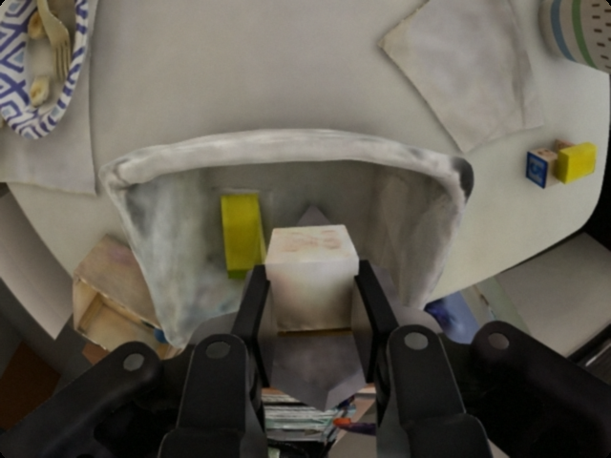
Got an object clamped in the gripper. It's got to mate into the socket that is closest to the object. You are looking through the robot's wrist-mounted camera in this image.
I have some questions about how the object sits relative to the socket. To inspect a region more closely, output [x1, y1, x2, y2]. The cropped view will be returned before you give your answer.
[210, 170, 470, 430]
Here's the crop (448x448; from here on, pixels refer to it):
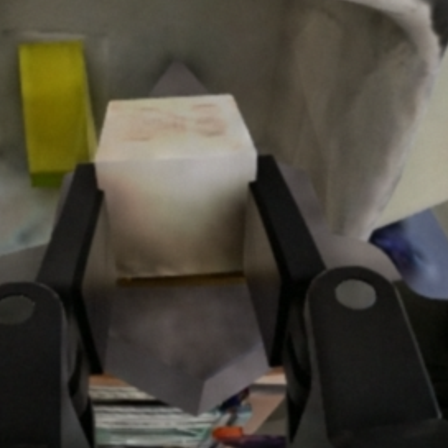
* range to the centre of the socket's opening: 12.2 cm
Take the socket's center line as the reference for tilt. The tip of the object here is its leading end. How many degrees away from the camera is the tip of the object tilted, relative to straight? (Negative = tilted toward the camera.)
-11°
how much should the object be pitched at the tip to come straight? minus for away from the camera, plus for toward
-11°
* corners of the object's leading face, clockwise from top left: [120, 202], [230, 195], [250, 271], [112, 279]
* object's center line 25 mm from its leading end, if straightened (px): [181, 150]
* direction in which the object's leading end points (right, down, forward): [0.05, 0.93, 0.37]
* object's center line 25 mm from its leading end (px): [173, 137]
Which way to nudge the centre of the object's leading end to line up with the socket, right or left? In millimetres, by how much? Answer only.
right, 3.4 mm
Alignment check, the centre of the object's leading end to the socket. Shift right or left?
right
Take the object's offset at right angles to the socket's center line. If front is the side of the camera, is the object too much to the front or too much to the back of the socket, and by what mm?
Too much to the front, 12.7 mm.
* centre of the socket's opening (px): [192, 227]
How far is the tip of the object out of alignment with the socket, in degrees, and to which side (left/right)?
4 degrees, right
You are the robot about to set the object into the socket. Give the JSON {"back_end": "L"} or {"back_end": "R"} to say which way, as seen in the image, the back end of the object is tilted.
{"back_end": "L"}
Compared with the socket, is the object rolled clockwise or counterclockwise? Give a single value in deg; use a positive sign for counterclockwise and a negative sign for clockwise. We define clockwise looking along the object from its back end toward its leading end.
0
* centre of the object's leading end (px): [178, 234]
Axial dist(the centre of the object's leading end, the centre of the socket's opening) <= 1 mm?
no
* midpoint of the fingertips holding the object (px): [177, 196]
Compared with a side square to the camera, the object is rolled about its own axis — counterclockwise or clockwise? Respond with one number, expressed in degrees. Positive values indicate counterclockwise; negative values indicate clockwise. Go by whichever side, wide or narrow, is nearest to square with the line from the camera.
+1
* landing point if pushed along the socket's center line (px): [177, 264]
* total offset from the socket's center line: 13.1 mm
